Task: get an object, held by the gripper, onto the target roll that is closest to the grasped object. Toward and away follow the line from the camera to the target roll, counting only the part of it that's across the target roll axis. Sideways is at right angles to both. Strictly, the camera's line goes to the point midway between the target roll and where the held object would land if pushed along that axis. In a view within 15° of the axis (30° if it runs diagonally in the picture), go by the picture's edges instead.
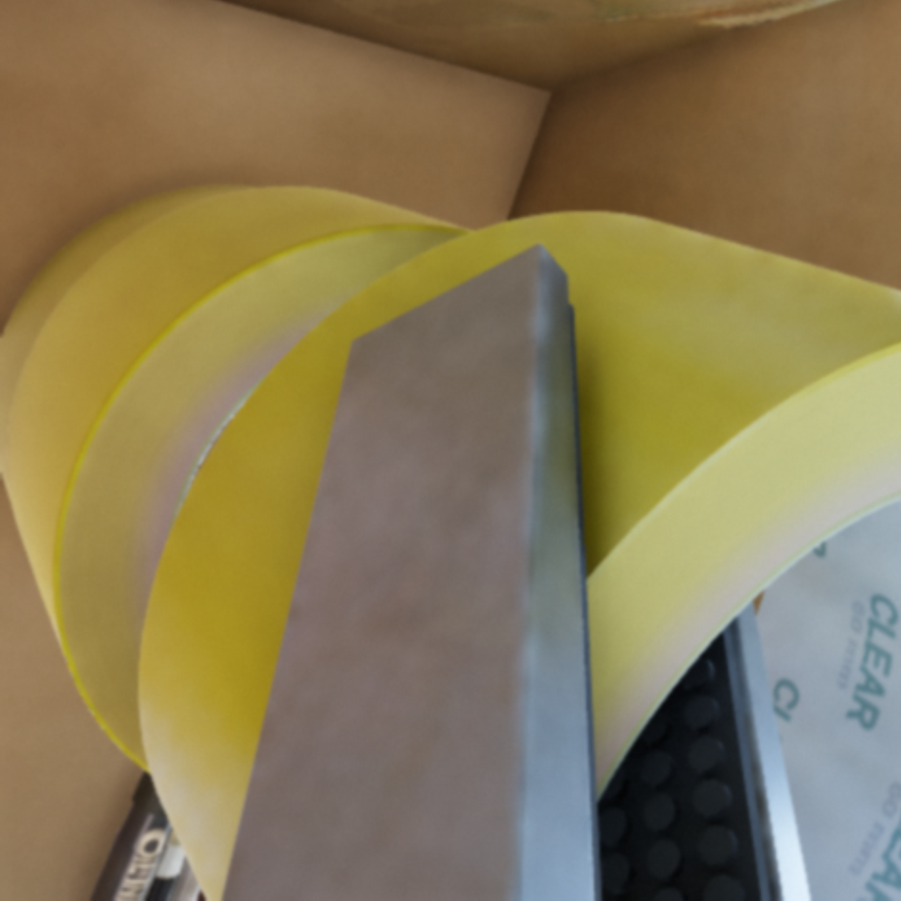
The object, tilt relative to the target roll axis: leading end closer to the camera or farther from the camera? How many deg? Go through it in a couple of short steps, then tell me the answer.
If it were straight, the object would be seen about 42° from end-on
It's seen about 45° from end-on
Its rear end leans 45 - 42 = 3° farther from the camera, so its leading end points closer to the camera
=> 3° closer
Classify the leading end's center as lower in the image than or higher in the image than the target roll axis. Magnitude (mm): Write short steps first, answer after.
Leading end at (547, 597), target roll at (404, 540)
Gap along the axis ≈ 48.9 mm
Pushed straight on, it lands at (412, 490)
Its miss has a component of 43.2 px up in the image
Scale that way ≈ 5.37 px/mm
Offset = 43.2 / 5.37 = 8.0 mm
=> 8.0 mm higher
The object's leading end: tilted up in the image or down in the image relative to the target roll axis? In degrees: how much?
0°
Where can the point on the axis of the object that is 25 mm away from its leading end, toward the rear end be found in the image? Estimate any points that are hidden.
(649, 680)
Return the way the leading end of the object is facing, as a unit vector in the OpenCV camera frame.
[-0.60, -0.33, 0.73]
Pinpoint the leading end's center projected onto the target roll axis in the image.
(536, 658)
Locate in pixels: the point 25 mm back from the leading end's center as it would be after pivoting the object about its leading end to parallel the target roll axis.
(644, 675)
